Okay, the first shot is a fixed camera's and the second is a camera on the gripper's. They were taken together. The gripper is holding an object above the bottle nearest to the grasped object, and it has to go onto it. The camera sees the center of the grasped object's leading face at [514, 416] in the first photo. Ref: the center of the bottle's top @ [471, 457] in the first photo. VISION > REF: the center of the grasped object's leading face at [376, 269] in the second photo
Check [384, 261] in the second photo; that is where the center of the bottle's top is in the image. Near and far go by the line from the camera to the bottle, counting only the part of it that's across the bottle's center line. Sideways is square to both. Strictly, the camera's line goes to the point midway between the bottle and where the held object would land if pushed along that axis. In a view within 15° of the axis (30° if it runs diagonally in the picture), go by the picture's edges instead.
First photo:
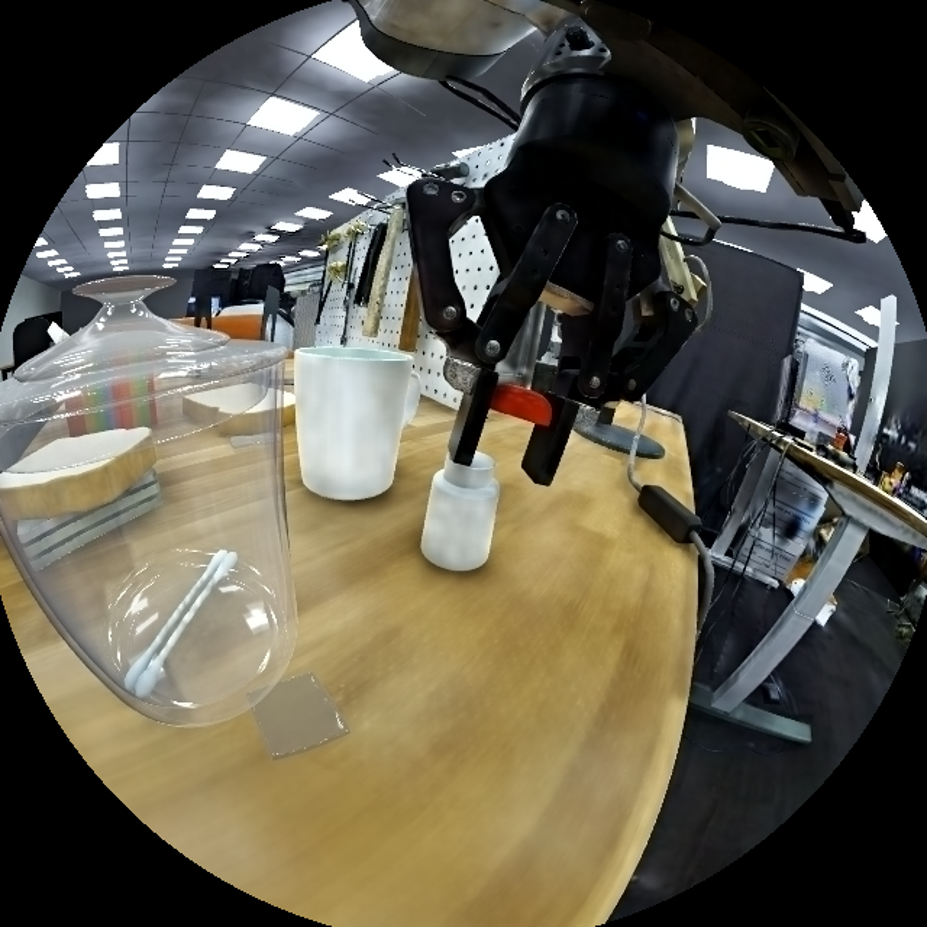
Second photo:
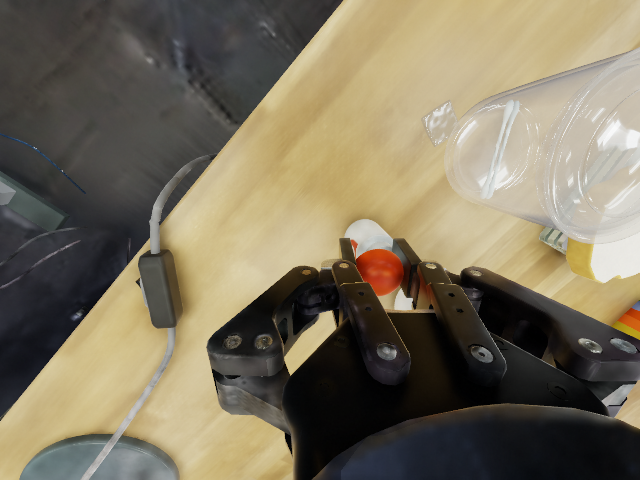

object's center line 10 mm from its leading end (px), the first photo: [521, 393]
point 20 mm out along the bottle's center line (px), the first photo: [479, 414]
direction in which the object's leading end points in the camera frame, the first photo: [-0.28, 0.94, 0.20]
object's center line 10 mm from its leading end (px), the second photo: [379, 280]
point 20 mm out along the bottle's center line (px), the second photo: [396, 274]
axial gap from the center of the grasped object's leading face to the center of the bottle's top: 22 mm
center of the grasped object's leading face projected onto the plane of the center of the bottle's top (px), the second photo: [365, 255]
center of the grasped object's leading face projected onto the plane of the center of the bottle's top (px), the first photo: [504, 465]
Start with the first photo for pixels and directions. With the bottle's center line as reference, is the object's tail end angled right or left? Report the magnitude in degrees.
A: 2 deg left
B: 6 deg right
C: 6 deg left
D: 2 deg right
B
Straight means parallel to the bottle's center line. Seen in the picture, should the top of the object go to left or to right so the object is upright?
left
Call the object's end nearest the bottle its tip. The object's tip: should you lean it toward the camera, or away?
away
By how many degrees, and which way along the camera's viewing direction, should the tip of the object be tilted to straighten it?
10° away from the camera
